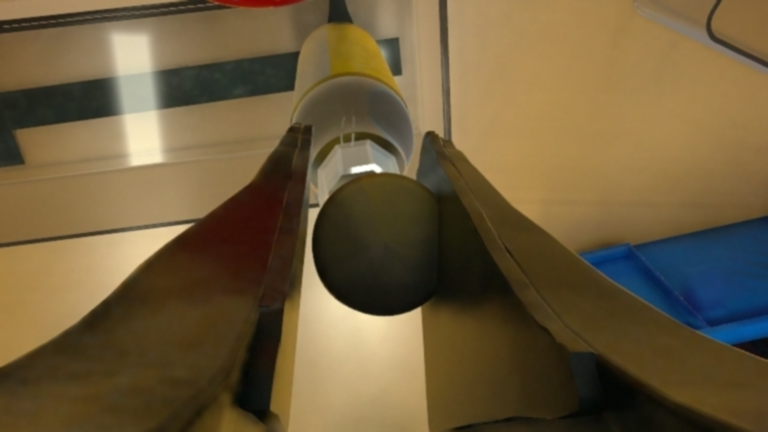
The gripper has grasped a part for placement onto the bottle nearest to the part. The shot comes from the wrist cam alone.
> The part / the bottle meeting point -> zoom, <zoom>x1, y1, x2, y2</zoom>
<zoom>240, 90, 500, 350</zoom>
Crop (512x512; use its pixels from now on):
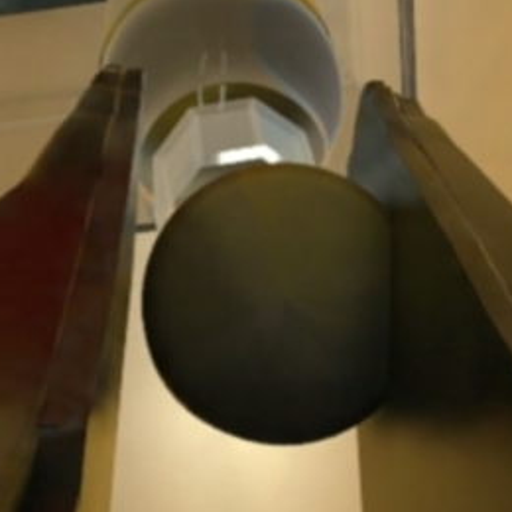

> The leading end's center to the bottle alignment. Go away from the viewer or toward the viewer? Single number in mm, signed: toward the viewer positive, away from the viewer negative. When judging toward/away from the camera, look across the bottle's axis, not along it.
5

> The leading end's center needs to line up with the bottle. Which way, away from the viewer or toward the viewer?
toward

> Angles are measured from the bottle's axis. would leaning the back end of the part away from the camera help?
yes

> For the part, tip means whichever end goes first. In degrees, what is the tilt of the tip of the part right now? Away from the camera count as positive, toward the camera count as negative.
+36°

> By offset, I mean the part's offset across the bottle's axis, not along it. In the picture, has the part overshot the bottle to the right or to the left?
It has overshot to the right.
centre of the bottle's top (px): (242, 227)
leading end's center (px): (267, 316)
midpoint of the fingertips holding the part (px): (284, 71)
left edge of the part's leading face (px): (145, 336)
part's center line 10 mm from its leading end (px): (276, 308)
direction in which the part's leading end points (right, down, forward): [-0.11, 0.14, 0.98]
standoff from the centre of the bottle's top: 12 mm
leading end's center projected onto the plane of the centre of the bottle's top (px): (257, 263)
